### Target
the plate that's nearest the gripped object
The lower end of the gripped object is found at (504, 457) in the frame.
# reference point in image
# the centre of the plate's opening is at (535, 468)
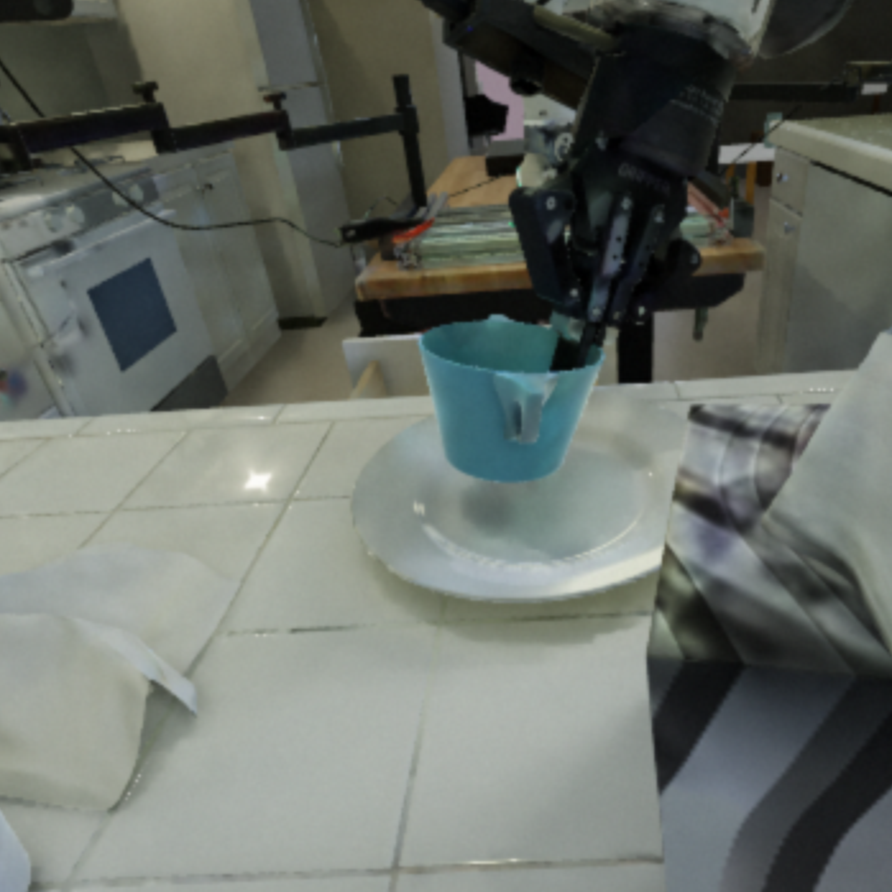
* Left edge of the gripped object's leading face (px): (444, 454)
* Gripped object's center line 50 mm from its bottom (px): (509, 373)
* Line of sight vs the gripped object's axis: 65°
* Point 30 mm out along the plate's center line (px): (531, 423)
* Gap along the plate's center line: 11 mm
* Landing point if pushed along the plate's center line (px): (505, 473)
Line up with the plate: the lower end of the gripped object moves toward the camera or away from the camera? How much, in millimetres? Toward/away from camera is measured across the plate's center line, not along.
Can't tell exactly from this view: somewhere between 3 mm toward and 9 mm away. I'd look again from closer, or from another side.
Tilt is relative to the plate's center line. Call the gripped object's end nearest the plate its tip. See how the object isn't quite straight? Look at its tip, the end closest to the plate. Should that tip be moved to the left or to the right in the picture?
Right
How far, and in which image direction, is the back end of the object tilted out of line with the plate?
9° to the right
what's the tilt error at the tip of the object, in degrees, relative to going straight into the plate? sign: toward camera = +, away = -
+6°
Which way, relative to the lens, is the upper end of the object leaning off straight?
Away from the lens
